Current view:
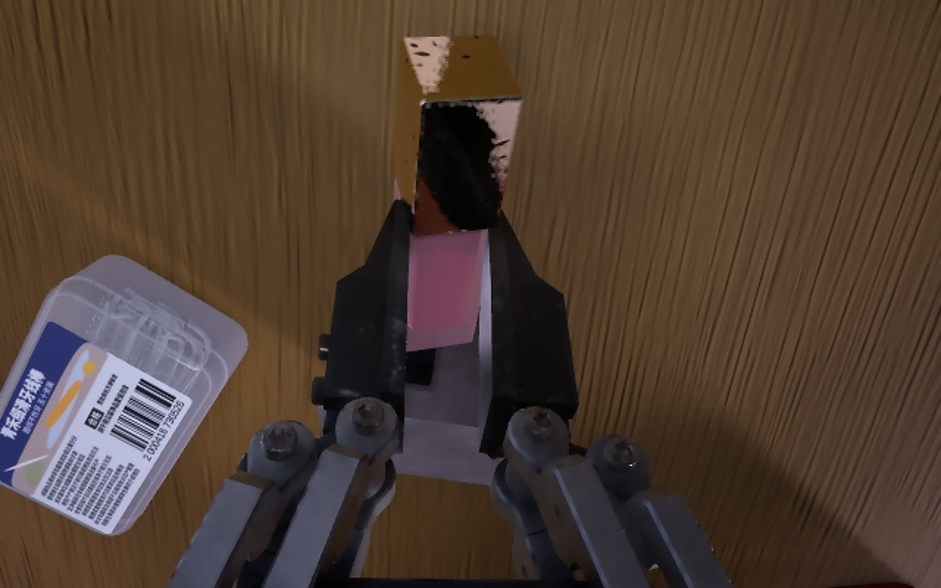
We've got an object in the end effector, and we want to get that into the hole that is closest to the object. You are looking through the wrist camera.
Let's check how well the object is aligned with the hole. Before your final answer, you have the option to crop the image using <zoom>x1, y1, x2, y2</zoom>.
<zoom>320, 120, 650, 450</zoom>
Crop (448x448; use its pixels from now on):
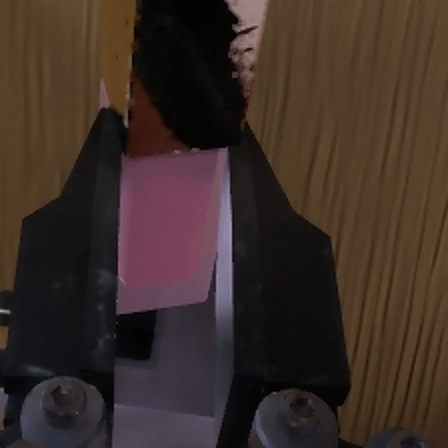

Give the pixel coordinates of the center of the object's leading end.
x=149, y=268

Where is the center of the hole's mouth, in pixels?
x=103, y=303

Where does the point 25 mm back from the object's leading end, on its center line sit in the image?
x=159, y=189

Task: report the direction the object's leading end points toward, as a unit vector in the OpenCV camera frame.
[-0.12, 0.61, 0.78]

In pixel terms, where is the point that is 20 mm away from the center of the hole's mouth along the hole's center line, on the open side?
x=105, y=251

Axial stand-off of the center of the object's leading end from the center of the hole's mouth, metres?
0.0157 m

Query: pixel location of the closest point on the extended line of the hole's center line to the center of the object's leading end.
x=105, y=263

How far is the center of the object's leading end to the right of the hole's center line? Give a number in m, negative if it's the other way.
0.0092

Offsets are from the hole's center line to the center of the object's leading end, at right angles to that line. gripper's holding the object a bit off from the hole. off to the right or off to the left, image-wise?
to the right

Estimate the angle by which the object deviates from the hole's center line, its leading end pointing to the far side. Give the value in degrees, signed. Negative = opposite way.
-1

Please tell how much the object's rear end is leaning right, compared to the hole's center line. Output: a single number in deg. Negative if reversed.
0

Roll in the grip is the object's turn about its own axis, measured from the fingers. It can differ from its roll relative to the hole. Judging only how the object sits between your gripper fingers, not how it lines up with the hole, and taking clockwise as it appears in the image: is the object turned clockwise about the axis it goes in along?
No

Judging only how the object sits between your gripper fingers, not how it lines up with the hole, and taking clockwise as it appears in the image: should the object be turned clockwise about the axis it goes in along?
Yes

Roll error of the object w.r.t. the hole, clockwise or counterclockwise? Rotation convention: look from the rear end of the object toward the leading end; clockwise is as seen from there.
Counterclockwise

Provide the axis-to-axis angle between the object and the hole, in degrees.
1
